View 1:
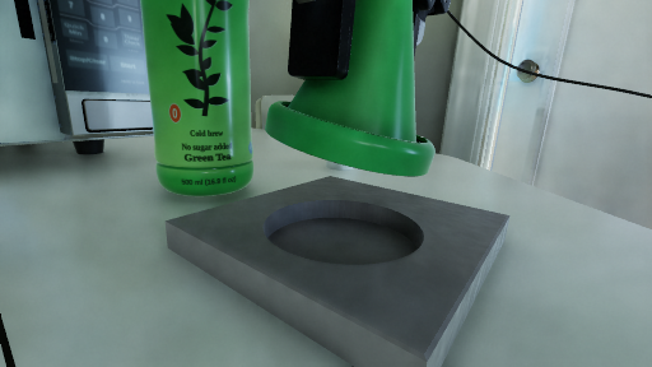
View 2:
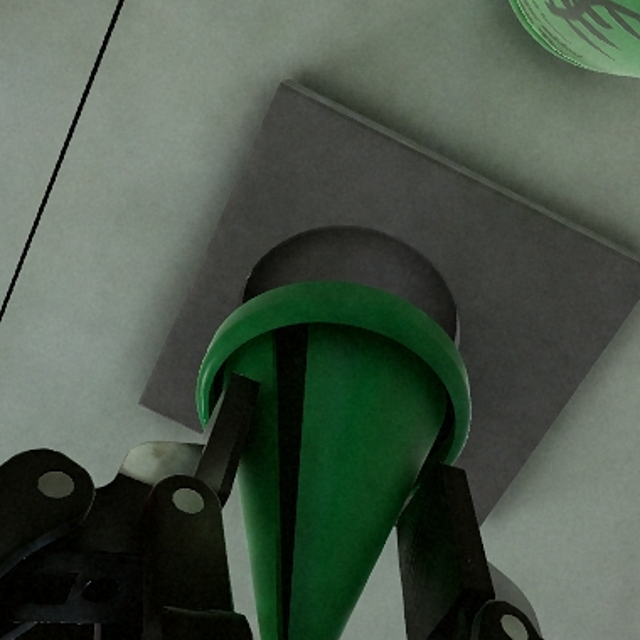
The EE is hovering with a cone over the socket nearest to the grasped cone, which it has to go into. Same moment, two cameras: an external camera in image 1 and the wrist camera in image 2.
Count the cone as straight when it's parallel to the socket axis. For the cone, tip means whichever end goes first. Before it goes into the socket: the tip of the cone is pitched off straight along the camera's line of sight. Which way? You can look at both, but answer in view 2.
Toward the lens
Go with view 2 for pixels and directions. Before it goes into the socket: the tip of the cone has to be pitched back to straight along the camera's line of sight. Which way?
Away from the lens
